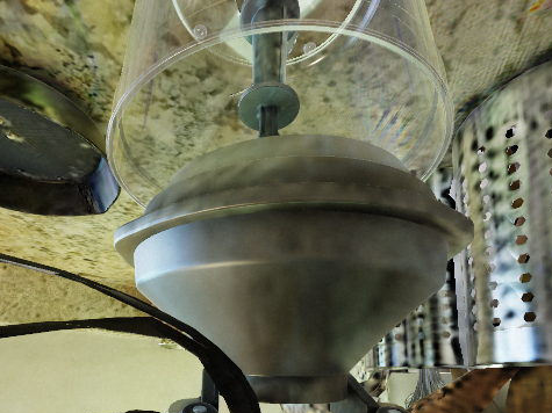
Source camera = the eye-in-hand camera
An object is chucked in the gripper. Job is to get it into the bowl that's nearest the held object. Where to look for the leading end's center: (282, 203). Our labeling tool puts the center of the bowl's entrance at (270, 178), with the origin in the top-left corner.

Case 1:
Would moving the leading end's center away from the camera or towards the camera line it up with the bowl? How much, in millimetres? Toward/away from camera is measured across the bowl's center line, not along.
towards, 5.9 mm

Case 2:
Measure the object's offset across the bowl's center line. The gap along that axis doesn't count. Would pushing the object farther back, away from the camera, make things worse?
Yes

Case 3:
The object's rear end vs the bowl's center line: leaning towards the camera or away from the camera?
away

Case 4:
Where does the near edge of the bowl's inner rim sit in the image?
(265, 29)

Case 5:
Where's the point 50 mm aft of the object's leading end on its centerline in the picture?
(282, 313)

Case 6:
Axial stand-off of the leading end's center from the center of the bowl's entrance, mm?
8.9 mm

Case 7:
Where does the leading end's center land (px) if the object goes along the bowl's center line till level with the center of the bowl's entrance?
(282, 184)

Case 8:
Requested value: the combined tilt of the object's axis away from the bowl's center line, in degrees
5°
